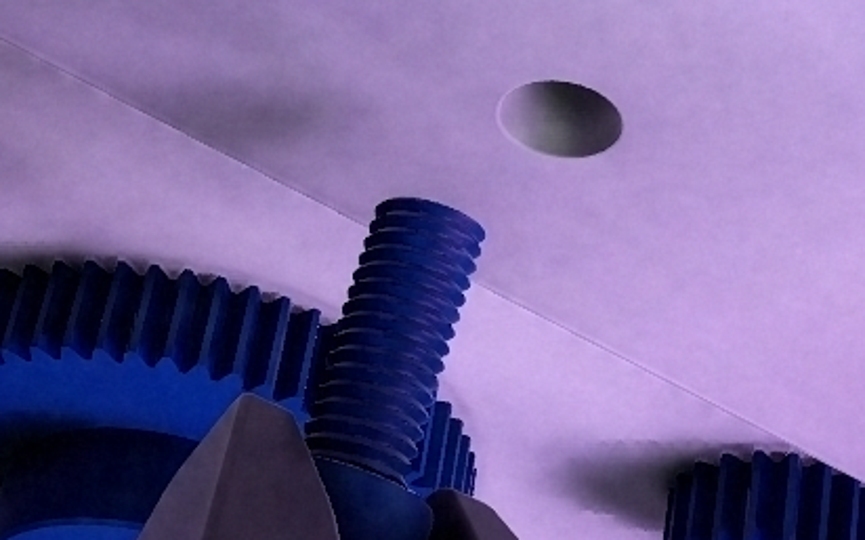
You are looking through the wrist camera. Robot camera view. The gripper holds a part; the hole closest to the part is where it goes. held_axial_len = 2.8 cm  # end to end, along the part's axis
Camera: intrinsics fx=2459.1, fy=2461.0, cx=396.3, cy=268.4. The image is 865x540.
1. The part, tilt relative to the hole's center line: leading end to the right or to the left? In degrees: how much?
right, 7°
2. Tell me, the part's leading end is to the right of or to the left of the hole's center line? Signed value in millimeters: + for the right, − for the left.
-8
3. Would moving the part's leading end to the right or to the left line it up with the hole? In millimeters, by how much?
right, 8 mm
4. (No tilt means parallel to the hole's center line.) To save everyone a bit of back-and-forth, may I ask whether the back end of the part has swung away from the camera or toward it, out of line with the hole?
Away
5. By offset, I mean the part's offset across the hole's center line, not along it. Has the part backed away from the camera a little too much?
No
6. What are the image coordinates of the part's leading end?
(431, 220)
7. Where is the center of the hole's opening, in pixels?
(559, 121)
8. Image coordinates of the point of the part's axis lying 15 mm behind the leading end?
(368, 414)
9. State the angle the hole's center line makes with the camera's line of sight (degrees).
53°
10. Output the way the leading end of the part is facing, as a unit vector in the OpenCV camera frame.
[0.30, -0.90, 0.31]
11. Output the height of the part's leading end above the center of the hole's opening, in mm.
11 mm
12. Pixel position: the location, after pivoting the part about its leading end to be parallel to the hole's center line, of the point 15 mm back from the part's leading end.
(397, 399)
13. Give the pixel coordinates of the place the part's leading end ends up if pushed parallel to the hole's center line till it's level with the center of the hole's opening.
(454, 98)
